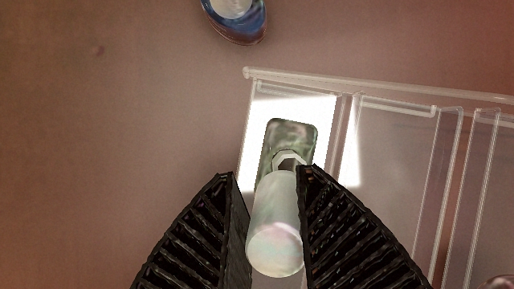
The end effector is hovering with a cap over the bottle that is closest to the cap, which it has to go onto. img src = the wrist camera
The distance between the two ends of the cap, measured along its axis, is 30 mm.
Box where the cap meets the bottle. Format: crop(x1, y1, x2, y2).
crop(170, 129, 330, 289)
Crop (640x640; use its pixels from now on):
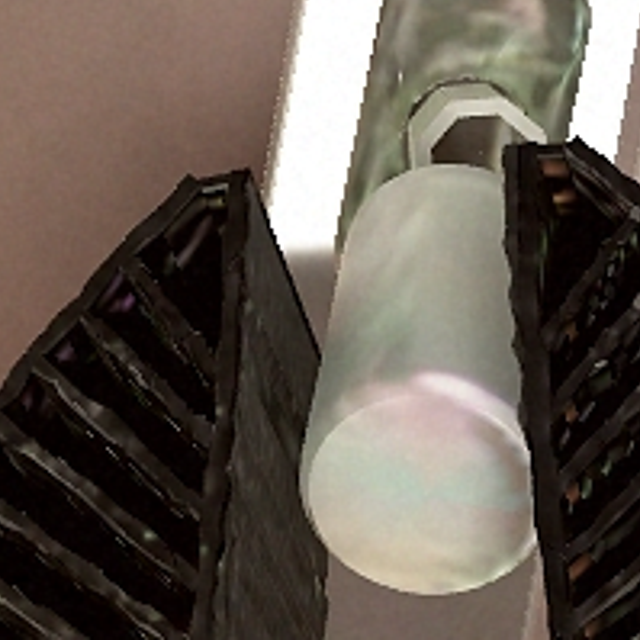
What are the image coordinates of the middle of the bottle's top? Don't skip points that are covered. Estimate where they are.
(482, 164)
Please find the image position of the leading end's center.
(453, 263)
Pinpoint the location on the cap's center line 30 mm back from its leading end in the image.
(425, 496)
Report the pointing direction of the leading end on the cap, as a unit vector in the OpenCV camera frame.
[0.10, -0.39, 0.91]
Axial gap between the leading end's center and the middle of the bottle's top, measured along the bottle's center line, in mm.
Hard to tell from nearly end-on: roughly 20 to 41 mm. A side view would settle it.
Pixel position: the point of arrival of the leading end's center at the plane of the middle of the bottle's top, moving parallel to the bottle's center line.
(437, 218)
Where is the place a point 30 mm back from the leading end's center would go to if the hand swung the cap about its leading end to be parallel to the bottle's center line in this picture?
(475, 327)
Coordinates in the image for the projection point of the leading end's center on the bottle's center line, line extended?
(505, 199)
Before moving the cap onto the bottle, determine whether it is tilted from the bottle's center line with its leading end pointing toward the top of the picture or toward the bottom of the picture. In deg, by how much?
Up, 21 degrees
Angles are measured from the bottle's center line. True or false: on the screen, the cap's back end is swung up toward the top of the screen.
False
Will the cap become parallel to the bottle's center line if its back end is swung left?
No
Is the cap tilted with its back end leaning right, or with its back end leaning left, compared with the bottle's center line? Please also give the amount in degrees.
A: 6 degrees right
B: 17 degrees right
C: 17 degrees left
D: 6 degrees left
D
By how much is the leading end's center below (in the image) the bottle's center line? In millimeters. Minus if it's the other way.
4.7
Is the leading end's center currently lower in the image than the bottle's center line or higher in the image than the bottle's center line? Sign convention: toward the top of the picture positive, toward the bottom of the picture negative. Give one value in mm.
-4.7
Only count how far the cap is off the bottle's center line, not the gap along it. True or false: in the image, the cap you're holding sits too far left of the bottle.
True
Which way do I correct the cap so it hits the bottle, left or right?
right
